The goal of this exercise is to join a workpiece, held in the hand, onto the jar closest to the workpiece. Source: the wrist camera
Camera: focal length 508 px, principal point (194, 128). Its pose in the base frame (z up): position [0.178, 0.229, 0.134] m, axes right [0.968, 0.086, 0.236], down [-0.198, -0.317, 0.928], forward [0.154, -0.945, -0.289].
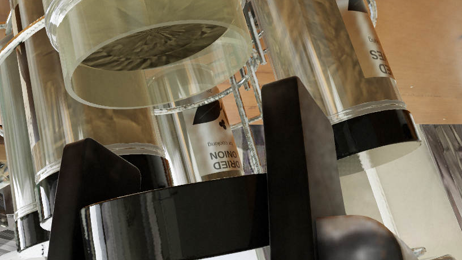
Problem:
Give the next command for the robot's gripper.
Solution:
Swing the workpiece's rear end 4 degrees to the right and 6 degrees toward the viewer, pivoting on its leading end. Move the workpiece 5 mm toward the viewer. Then slide it straight on.

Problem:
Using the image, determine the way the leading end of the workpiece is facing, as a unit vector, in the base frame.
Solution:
[0.06, 0.11, -0.99]

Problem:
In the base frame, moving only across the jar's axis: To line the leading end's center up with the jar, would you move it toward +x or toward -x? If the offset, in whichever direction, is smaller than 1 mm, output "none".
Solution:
none

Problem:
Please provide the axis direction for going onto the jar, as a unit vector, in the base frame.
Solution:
[0.00, 0.00, -1.00]

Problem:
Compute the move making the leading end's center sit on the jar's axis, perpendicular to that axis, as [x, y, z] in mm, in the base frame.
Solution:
[-0.5, 5.1, 0.0]

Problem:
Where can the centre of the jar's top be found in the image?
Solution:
(161, 71)

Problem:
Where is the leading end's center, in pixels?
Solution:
(189, 192)

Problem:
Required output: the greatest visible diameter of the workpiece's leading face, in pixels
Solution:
222 px

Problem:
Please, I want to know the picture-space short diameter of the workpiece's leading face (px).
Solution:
16 px

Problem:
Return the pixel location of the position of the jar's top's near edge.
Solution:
(149, 24)

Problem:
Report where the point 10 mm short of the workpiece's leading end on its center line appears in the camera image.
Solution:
(197, 241)

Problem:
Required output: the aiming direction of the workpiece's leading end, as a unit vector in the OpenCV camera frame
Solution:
[-0.17, -0.97, 0.19]

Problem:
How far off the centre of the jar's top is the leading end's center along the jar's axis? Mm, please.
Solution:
26 mm

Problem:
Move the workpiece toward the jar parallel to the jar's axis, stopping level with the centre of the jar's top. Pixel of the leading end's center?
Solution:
(162, 80)

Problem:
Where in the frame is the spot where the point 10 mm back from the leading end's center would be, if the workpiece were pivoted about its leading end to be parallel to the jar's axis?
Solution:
(201, 240)

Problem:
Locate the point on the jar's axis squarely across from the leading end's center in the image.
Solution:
(189, 188)
